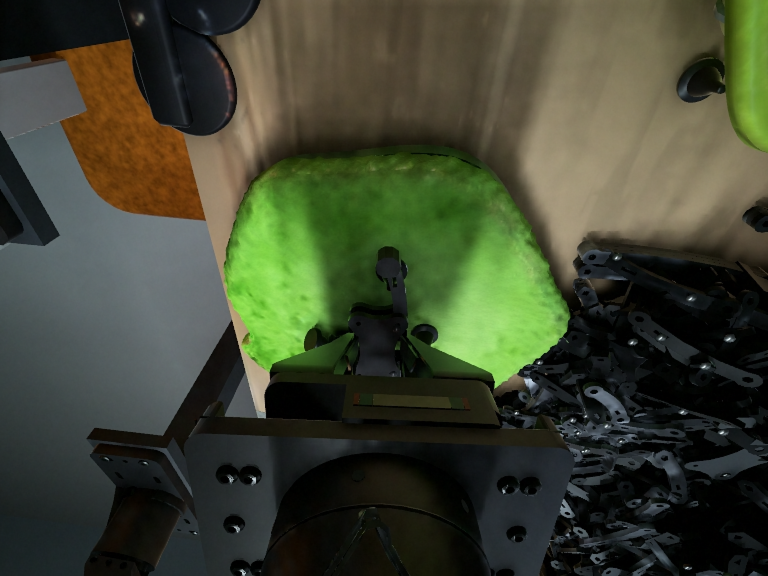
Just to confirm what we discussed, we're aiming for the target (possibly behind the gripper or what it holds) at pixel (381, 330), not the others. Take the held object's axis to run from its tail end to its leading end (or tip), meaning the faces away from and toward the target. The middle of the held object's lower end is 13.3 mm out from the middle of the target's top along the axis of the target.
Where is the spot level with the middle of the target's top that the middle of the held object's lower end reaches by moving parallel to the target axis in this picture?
[380, 320]
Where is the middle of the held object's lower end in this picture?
[377, 338]
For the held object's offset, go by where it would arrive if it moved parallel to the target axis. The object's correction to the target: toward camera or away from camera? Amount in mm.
Away from camera, 7.7 mm.
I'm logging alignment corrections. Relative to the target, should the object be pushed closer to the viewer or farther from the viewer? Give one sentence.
It should be pushed farther from the viewer.
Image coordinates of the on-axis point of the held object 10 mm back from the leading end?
[377, 352]
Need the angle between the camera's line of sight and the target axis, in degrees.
45.6
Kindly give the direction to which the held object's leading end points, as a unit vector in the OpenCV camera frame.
[0.01, -0.62, 0.79]
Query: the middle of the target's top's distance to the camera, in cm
21.5 cm
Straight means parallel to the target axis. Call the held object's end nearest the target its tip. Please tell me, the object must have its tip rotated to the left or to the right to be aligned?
To the right.
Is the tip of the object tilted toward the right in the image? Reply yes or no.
no
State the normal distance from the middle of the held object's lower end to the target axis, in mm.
7.9
